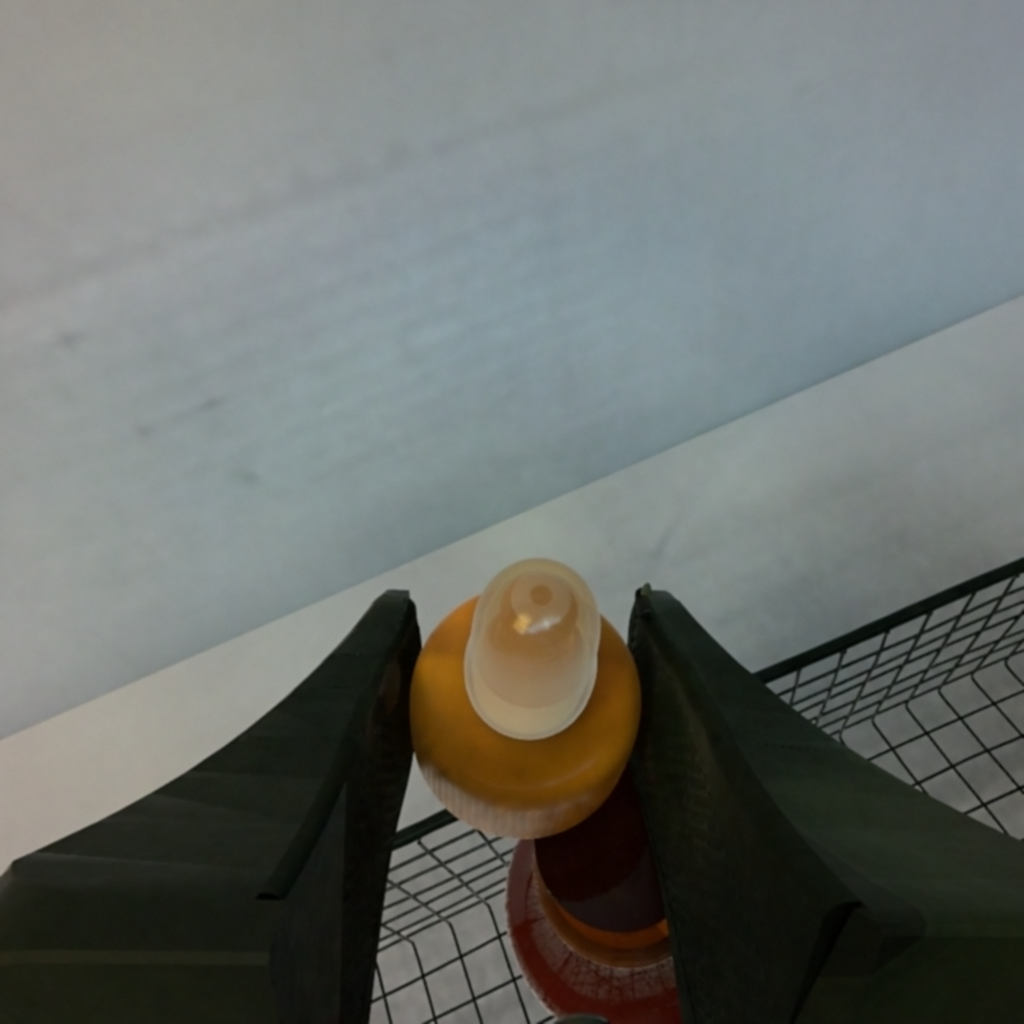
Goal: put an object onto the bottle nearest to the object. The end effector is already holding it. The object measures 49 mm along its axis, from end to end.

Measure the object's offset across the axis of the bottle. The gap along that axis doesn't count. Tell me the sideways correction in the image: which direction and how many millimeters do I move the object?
Right, 7.3 mm

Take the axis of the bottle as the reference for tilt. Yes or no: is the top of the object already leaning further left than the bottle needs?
no

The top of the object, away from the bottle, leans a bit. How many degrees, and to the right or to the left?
9° to the right

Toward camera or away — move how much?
17.1 mm toward the camera.

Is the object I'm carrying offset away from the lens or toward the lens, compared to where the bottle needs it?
It's offset away from the lens.

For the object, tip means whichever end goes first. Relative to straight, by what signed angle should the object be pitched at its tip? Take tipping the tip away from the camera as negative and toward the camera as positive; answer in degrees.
+9°
